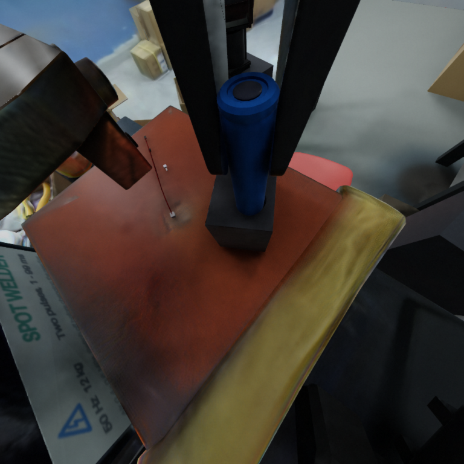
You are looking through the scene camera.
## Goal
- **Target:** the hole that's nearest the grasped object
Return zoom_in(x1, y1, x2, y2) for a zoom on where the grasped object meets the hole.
zoom_in(200, 90, 340, 230)
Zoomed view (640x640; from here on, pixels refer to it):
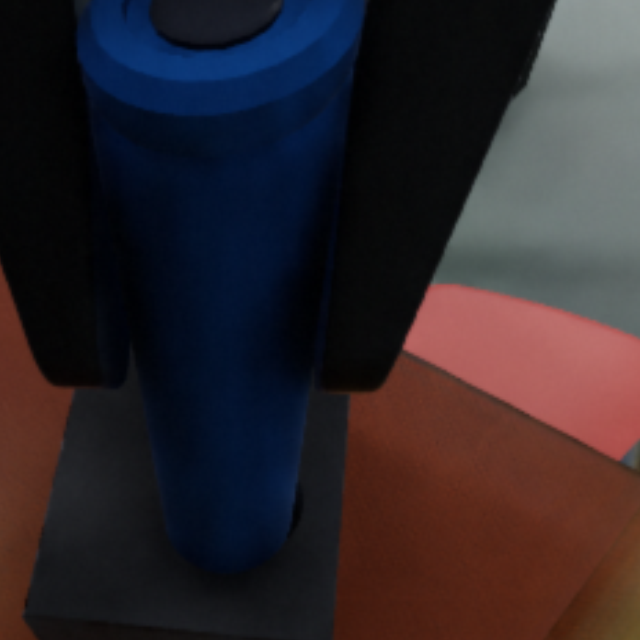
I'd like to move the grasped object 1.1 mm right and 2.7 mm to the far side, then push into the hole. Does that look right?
Yes. It's already straight, so go ahead.
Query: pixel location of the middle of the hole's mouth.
[237, 500]
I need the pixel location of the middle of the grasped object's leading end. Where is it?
[227, 520]
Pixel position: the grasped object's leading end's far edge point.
[227, 467]
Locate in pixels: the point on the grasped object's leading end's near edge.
[227, 576]
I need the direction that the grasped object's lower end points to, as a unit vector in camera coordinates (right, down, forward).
[0.12, 0.34, 0.93]
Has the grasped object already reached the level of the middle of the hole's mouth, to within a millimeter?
Yes
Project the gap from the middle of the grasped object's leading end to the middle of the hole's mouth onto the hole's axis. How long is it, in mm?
0.2 mm
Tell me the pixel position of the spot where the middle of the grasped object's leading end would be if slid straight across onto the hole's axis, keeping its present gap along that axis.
[237, 499]
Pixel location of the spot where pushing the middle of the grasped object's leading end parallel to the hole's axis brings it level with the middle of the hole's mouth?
[227, 521]
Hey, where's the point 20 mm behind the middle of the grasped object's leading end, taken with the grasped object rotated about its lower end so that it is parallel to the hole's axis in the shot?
[226, 404]
